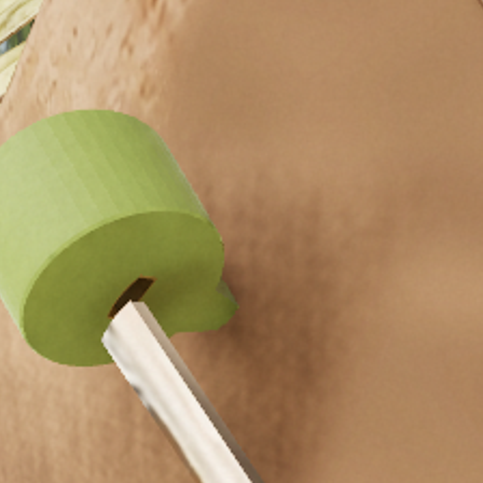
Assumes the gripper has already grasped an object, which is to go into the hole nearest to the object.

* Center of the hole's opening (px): (129, 298)
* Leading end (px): (120, 322)
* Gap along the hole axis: 6 mm
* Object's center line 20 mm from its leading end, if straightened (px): (163, 397)
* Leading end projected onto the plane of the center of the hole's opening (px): (107, 299)
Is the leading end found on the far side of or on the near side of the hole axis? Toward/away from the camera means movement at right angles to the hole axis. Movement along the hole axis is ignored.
Near side
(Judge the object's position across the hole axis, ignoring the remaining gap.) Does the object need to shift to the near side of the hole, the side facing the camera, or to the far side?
far
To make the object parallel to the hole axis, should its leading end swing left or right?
Right
